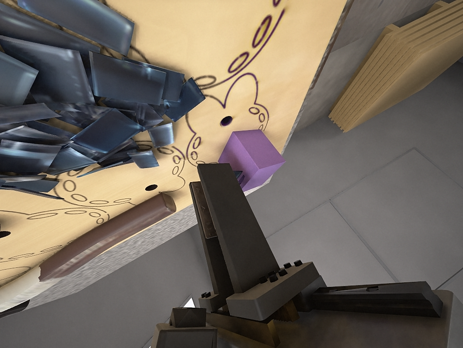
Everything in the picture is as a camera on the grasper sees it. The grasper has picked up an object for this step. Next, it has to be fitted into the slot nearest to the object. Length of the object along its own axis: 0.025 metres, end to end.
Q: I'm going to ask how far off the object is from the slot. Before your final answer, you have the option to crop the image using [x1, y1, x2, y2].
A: [200, 120, 300, 220]
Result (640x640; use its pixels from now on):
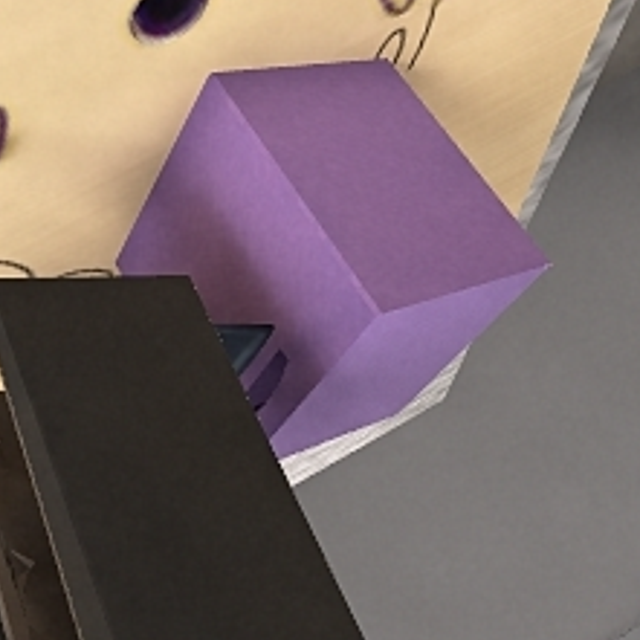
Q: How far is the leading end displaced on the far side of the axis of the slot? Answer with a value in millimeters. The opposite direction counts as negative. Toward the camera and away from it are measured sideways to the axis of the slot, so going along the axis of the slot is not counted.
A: -2
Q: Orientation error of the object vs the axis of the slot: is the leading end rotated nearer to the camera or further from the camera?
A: Nearer
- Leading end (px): [249, 359]
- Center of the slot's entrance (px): [259, 393]
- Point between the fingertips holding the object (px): [58, 352]
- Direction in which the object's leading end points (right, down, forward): [0.87, 0.00, 0.49]
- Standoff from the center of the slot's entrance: 1 mm
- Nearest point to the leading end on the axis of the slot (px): [252, 395]
